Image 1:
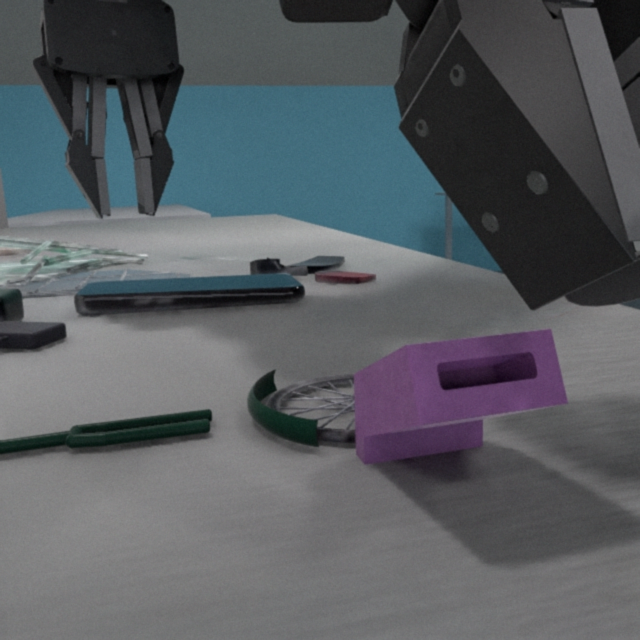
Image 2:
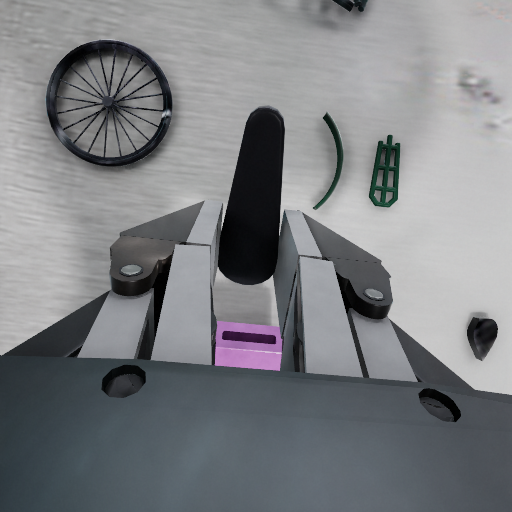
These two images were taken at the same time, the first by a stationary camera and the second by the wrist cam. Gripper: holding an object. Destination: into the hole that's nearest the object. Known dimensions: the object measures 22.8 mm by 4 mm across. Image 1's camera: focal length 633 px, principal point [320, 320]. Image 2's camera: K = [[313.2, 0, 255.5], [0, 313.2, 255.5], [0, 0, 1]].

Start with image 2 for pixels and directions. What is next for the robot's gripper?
Swing the object's tail end 12° to the far side, pivoting on its leading end. Roll it 4° counterclockwise, as seen from its tail end. Move the object 5.2 mm right and 7.8 mm to the far side. Then push it straight in.

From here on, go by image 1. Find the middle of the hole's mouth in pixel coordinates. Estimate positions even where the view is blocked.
[488, 370]

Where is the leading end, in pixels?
[591, 299]

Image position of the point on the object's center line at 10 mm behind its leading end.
[623, 272]

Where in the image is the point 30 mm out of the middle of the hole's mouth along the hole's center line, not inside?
[564, 345]

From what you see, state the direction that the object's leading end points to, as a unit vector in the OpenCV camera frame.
[-0.18, 0.43, 0.88]

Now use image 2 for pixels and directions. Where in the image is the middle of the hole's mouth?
[249, 337]

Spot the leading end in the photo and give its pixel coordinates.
[243, 282]

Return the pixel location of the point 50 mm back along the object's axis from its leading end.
[259, 159]

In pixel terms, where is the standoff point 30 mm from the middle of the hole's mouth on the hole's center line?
[256, 281]

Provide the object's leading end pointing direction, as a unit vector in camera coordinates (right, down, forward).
[-0.12, 0.78, 0.61]

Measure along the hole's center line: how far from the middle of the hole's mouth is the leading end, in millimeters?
33.5 mm

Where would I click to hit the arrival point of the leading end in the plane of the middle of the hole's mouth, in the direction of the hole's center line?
[236, 347]

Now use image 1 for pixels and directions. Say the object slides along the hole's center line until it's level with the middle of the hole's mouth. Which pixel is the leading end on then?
[502, 336]

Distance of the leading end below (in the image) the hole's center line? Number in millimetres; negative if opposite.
-6.2
